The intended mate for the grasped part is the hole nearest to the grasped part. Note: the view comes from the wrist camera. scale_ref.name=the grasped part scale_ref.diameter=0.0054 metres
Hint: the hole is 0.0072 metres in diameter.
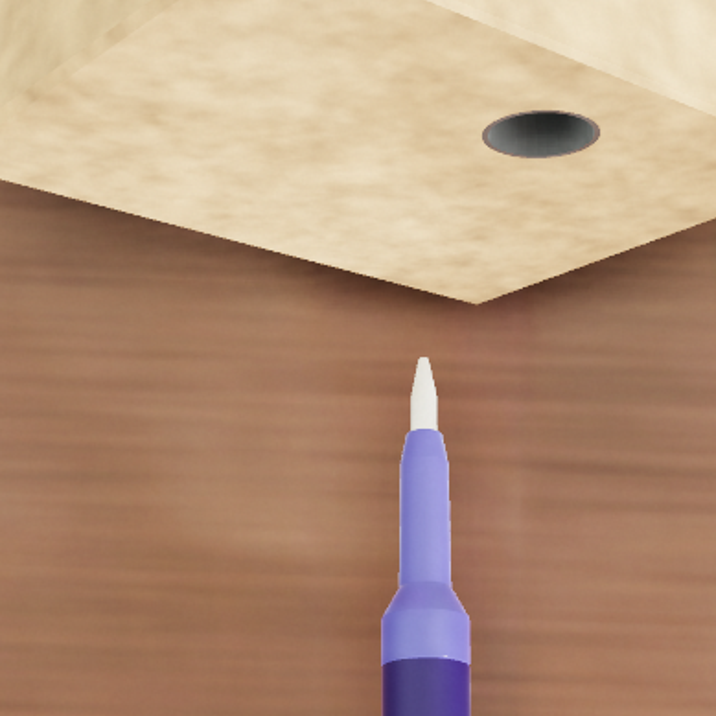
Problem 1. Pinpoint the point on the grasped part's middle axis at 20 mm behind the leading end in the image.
[425, 667]
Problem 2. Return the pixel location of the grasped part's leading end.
[423, 359]
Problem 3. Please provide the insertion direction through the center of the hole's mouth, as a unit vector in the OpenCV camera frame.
[0.00, -1.00, 0.10]
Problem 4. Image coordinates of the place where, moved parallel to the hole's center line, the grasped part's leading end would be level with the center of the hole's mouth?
[422, 98]
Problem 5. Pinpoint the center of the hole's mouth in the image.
[541, 135]
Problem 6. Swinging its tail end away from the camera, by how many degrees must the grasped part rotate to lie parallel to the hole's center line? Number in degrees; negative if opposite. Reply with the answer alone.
7
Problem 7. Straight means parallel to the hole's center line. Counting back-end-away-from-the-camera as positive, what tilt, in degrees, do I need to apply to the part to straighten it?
7 degrees
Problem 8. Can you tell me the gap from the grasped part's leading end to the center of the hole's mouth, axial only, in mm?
17 mm
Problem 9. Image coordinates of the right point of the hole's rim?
[594, 133]
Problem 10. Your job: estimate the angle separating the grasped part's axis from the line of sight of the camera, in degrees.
67°
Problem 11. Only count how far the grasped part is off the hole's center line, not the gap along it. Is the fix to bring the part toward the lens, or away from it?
Away from the lens, 6 mm.
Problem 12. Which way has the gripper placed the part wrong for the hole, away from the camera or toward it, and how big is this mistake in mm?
Toward the camera, 6 mm.
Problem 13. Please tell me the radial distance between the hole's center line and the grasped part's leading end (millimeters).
10 mm
